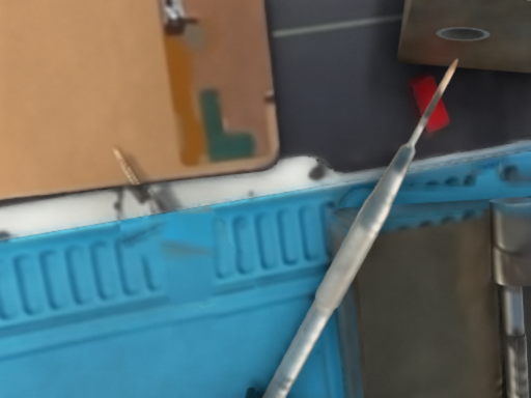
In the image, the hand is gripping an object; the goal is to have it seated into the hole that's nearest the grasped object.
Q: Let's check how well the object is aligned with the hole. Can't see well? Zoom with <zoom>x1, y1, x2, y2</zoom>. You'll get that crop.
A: <zoom>330, 0, 520, 190</zoom>
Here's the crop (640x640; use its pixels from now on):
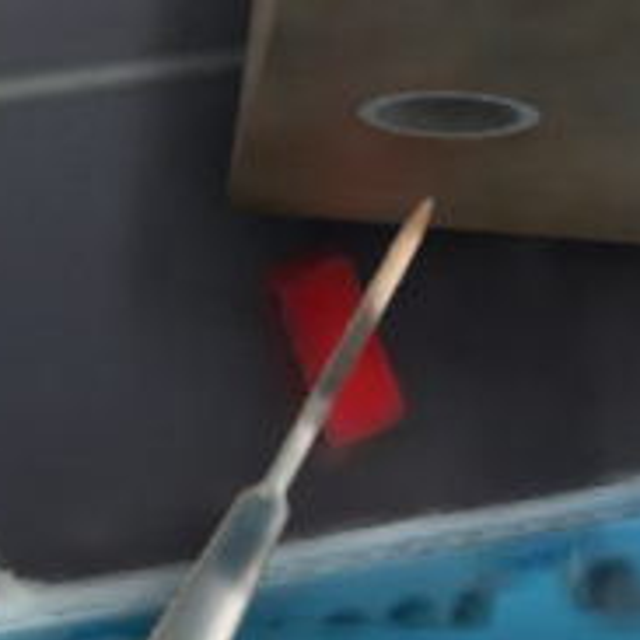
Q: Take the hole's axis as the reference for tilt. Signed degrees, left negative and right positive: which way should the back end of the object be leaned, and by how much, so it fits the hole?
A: +20°
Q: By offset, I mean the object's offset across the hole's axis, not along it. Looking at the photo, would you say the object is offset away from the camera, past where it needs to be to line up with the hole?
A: Yes
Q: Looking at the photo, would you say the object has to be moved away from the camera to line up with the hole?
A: No
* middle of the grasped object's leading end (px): [430, 198]
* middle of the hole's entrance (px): [447, 115]
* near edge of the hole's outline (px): [450, 96]
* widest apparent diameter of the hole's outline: 146 px
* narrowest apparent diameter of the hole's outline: 36 px
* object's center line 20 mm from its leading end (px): [297, 446]
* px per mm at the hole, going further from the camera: 3.9
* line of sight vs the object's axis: 78°
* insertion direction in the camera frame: [0.12, -0.99, -0.09]
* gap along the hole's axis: 4.0 mm
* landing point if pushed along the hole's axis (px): [438, 143]
